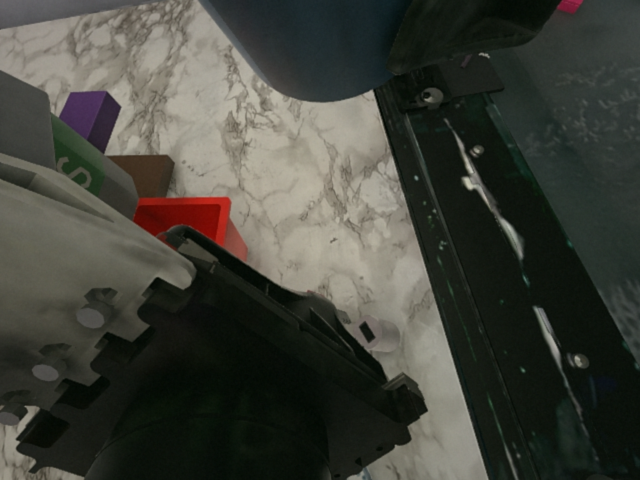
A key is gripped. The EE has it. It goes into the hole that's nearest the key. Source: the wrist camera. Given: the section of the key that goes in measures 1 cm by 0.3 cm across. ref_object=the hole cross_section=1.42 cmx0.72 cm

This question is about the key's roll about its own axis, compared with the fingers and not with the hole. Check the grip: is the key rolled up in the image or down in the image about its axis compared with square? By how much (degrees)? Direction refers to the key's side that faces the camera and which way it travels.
Up, 1°
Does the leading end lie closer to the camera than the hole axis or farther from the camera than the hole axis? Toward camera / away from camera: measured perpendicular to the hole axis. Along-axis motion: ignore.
Closer
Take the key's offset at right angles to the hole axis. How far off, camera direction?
2 mm too close to the camera.
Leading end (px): (349, 318)
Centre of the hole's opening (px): (366, 331)
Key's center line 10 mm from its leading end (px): (342, 316)
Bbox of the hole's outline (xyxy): [359, 322, 374, 341]
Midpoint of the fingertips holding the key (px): (307, 297)
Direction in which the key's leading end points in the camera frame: [0.59, 0.35, 0.73]
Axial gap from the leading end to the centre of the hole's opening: 33 mm
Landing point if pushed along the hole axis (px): (370, 324)
